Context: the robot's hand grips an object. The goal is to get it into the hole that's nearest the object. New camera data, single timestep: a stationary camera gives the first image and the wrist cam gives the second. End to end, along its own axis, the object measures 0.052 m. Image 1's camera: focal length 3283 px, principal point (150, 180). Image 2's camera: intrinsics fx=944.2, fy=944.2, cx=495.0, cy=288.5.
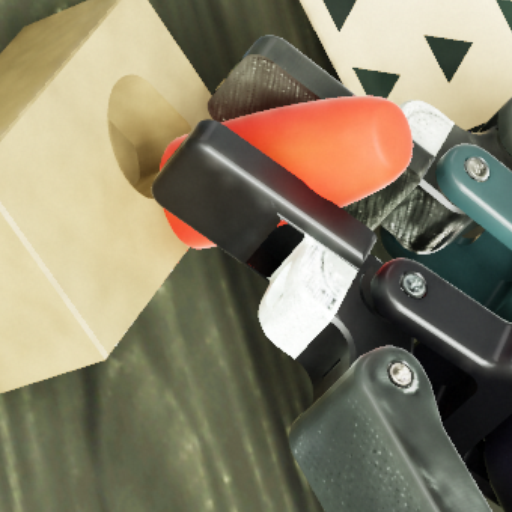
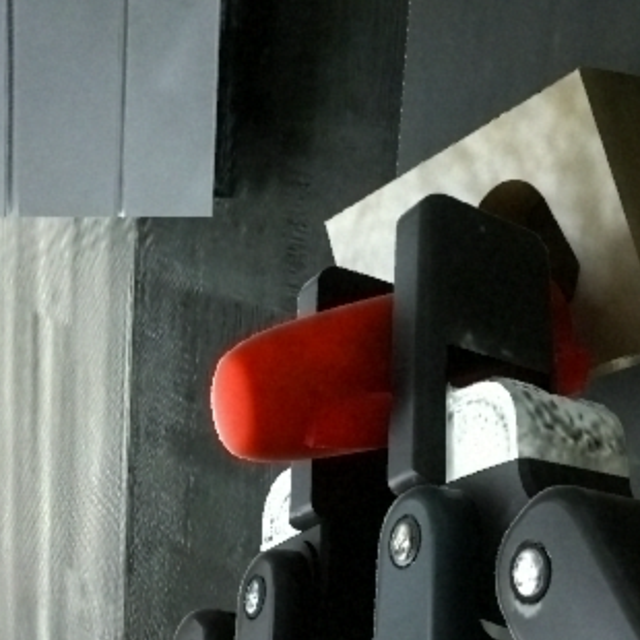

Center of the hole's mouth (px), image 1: (149, 137)
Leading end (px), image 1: (197, 193)
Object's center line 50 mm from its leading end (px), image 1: (396, 136)
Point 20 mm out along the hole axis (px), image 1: (230, 106)
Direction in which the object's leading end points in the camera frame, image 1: [-0.68, 0.20, 0.71]
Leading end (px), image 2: (541, 343)
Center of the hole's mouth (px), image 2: (516, 258)
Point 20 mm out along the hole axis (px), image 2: (424, 264)
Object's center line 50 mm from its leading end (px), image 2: (242, 408)
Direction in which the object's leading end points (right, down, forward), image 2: [0.72, -0.11, 0.69]
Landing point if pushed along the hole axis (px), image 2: (545, 342)
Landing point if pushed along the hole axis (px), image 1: (193, 194)

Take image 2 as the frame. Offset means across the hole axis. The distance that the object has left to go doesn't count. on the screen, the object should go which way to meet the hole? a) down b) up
b

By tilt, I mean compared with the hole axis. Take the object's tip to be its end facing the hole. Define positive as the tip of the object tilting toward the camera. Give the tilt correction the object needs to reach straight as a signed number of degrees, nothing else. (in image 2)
-5

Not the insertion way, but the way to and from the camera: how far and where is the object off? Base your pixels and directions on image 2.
4 mm too close to the camera

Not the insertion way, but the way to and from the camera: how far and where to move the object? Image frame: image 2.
4 mm farther from the camera

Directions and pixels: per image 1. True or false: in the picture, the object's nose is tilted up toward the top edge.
True

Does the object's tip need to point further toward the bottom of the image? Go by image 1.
Yes
